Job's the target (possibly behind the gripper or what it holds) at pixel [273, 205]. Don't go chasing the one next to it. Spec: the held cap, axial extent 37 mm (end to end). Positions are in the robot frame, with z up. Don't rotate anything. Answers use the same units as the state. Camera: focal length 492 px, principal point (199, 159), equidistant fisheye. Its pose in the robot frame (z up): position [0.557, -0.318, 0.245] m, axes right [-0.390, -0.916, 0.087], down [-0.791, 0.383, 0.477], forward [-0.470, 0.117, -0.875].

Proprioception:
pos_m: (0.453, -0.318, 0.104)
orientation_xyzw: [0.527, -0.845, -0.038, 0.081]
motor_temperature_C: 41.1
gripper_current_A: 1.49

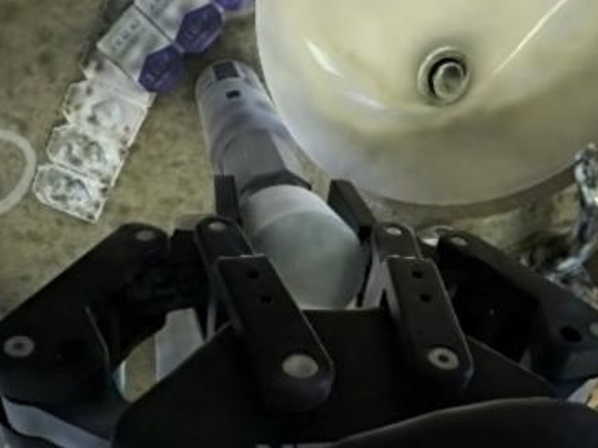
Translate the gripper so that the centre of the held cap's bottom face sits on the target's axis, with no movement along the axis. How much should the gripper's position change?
(0.002, -0.001, 0.000)
